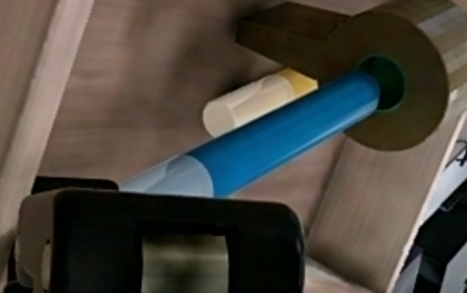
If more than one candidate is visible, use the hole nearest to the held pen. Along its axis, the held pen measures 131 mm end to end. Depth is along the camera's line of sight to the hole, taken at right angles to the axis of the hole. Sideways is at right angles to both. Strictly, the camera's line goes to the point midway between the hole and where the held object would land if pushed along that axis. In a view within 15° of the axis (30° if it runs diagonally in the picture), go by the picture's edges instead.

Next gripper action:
Shift the held pen 4.7 mm to the near side. Then push it straight in.
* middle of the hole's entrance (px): [379, 83]
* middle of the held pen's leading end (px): [363, 90]
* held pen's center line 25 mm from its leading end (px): [324, 111]
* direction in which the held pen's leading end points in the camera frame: [0.61, -0.25, 0.75]
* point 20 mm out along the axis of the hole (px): [350, 99]
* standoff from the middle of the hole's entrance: 2.8 mm
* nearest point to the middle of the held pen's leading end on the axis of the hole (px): [375, 85]
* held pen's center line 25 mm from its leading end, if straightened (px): [326, 111]
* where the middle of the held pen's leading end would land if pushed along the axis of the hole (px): [367, 88]
